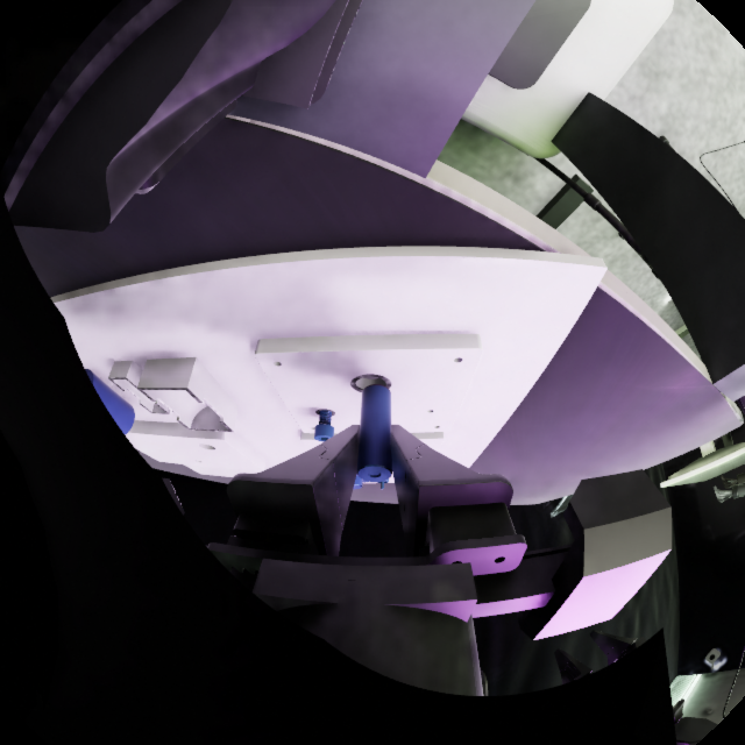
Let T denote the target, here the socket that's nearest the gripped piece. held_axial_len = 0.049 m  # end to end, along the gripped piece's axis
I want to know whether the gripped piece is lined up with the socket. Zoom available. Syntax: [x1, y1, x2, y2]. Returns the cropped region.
[330, 360, 480, 510]
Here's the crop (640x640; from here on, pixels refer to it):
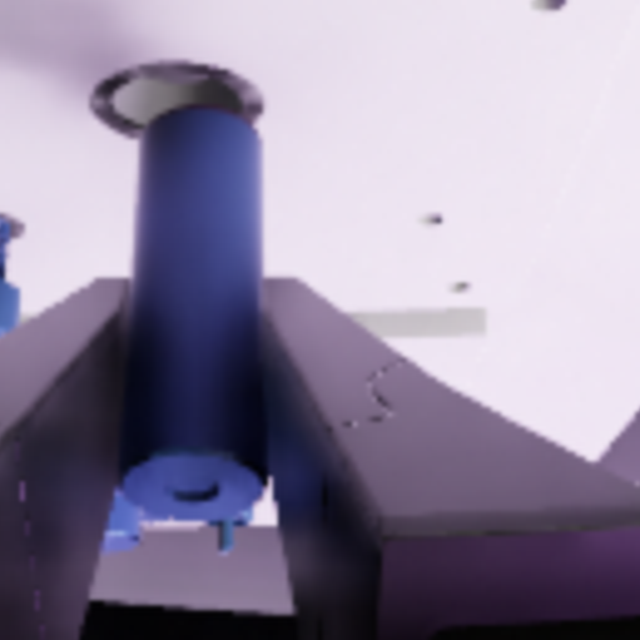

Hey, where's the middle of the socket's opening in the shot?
(176, 105)

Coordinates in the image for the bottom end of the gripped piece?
(200, 144)

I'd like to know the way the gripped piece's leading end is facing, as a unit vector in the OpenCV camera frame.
[0.03, -0.69, 0.72]

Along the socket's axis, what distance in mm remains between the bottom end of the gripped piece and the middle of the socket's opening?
6 mm

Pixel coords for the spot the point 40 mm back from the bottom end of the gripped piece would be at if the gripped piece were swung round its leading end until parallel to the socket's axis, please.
(199, 456)

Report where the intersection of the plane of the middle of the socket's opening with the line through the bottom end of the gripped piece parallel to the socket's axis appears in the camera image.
(200, 104)

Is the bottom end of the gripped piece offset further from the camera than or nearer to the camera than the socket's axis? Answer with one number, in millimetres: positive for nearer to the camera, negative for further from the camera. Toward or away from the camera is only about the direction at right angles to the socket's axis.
0

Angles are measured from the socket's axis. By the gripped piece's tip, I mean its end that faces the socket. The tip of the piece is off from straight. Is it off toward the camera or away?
away
